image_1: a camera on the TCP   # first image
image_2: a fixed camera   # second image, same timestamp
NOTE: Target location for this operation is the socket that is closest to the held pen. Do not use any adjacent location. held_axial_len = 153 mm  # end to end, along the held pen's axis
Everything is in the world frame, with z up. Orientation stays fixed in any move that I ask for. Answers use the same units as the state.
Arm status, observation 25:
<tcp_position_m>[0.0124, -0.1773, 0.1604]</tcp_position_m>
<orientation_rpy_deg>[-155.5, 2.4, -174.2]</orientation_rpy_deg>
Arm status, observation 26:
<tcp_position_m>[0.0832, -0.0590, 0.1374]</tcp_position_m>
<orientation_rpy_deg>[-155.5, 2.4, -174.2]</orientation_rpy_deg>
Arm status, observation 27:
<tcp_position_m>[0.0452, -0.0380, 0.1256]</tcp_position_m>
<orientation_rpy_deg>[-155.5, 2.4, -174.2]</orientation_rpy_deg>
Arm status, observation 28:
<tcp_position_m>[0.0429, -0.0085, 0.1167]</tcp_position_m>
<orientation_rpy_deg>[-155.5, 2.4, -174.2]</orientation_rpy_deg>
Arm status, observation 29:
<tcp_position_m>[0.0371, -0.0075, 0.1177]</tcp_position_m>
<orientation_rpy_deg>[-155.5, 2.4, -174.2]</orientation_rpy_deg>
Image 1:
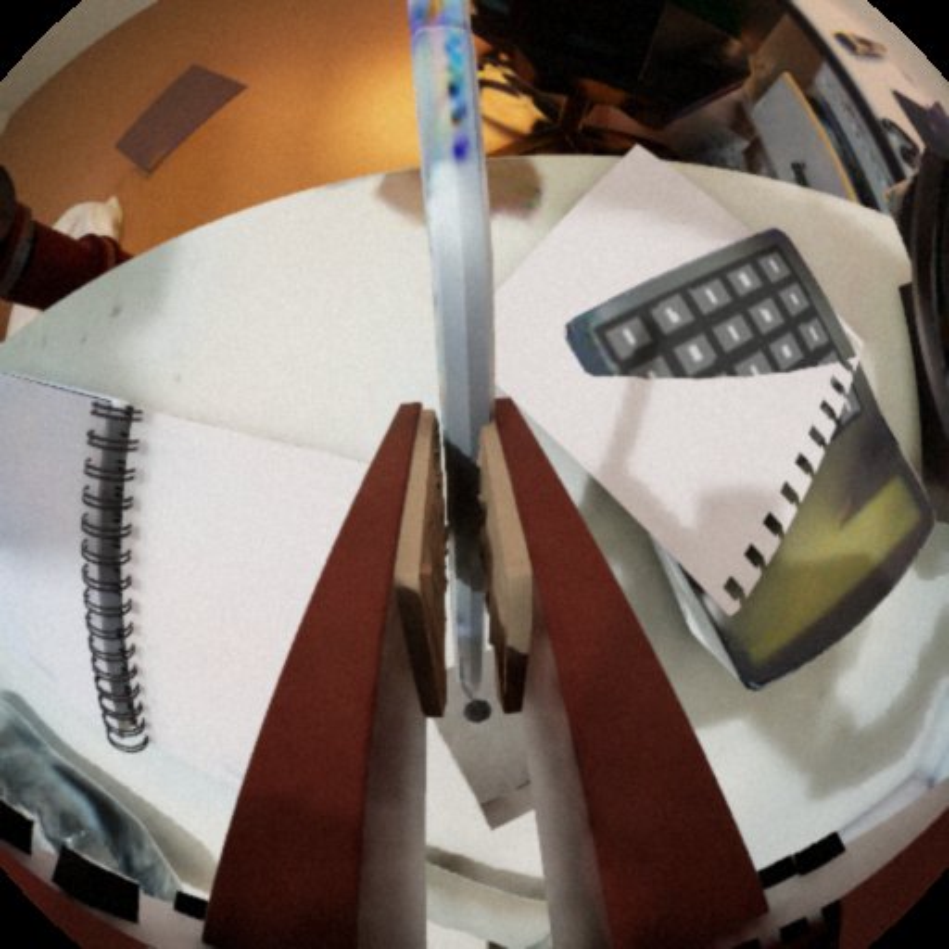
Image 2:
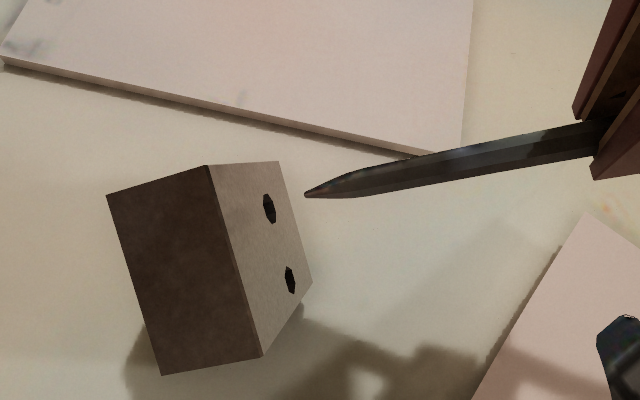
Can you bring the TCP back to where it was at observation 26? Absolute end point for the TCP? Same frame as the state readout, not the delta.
[0.0832, -0.0590, 0.1374]
